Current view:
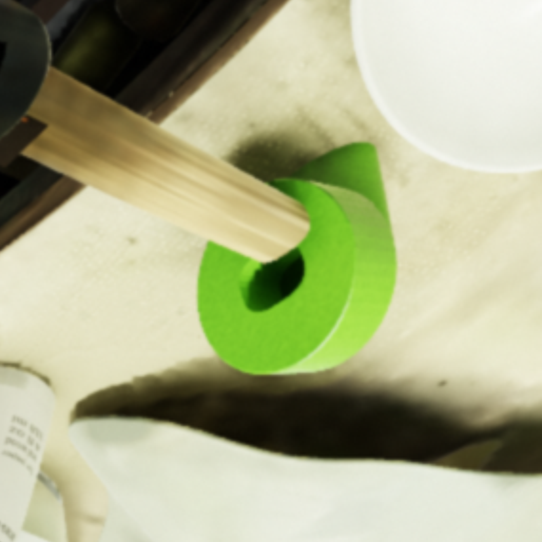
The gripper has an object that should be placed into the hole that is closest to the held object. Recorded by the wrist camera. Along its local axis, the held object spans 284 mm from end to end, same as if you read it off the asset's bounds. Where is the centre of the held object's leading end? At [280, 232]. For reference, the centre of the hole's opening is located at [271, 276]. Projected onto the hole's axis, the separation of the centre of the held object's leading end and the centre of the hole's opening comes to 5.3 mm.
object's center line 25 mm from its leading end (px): [240, 213]
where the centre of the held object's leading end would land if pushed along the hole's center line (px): [289, 234]
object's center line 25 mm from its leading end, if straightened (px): [236, 225]
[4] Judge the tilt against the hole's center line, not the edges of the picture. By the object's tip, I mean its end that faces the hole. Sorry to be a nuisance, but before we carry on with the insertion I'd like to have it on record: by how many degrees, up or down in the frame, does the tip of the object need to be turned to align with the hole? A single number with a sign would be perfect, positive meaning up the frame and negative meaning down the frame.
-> +9.0°
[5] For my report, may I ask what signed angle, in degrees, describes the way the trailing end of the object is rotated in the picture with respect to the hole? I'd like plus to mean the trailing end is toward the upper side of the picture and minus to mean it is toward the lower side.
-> +9.0°
